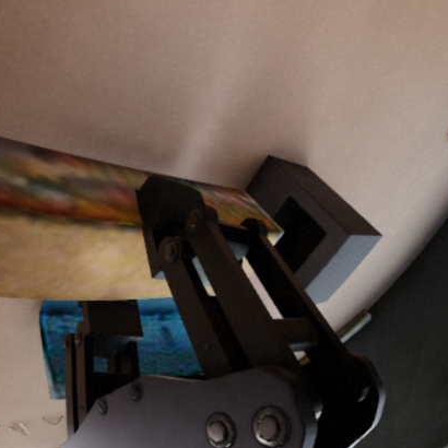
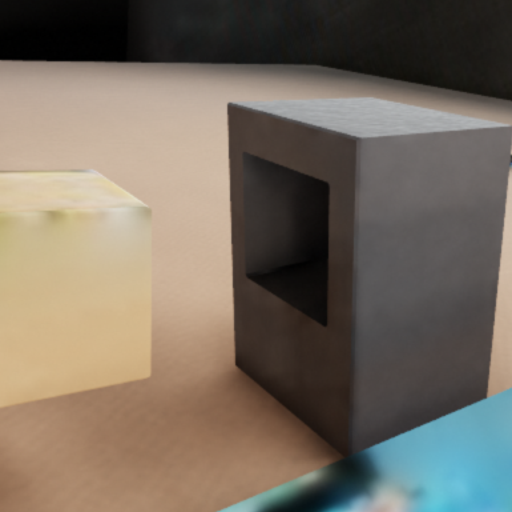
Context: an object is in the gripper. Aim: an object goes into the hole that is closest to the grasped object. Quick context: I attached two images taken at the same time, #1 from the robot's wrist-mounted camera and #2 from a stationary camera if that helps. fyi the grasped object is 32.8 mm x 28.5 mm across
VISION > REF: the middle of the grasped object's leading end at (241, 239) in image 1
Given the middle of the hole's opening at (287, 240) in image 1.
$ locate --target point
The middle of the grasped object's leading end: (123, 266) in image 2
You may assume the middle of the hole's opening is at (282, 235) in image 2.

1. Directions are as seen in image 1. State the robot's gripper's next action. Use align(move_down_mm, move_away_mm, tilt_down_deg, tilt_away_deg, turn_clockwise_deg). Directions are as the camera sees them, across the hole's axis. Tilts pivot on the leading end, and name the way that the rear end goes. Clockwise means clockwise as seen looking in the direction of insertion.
align(-0.8, -0.8, -1, 5, 1)
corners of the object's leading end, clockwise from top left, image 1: (242, 189), (285, 232), (238, 290), (203, 244)
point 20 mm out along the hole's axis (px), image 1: (261, 238)
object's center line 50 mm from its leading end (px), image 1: (145, 235)
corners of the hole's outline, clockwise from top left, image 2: (242, 151), (329, 183), (327, 328), (245, 276)
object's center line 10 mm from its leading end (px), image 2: (60, 272)
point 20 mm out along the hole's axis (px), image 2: (189, 251)
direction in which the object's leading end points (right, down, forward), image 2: [0.76, -0.08, 0.64]
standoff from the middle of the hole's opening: 32.4 mm
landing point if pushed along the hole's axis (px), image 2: (285, 236)
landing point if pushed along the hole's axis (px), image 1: (286, 241)
